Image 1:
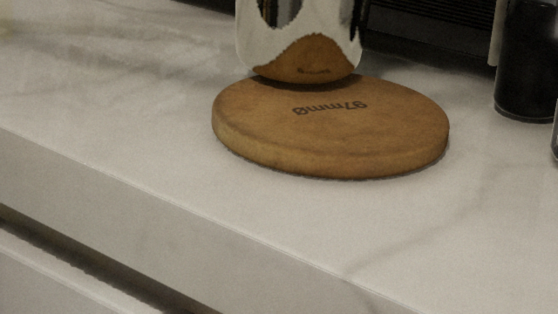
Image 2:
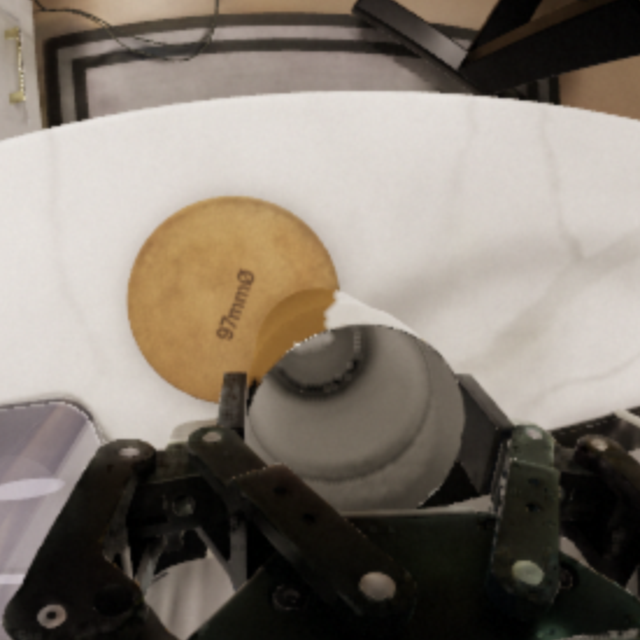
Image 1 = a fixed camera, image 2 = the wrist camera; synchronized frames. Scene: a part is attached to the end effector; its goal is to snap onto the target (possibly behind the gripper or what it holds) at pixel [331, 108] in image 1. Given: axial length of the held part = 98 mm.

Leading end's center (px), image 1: (296, 67)
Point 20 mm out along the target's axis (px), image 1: (335, 63)
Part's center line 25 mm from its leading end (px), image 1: (301, 14)
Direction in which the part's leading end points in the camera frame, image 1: [-0.08, 0.91, 0.40]
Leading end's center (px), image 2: (315, 344)
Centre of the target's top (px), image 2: (233, 304)
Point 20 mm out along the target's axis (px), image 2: (232, 313)
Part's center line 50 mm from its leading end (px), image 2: (332, 380)
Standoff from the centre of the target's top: 3 mm
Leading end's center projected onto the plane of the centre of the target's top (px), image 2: (314, 342)
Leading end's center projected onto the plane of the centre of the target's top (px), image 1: (296, 74)
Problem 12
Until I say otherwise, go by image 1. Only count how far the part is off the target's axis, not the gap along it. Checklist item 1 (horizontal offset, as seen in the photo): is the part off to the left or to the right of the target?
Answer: Left
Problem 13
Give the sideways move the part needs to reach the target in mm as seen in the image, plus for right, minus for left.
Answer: +16 mm
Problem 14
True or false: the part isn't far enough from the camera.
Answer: False
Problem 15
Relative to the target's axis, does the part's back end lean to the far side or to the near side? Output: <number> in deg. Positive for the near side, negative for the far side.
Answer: 0
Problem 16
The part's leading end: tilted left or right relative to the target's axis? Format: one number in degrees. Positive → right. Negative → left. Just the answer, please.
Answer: -1
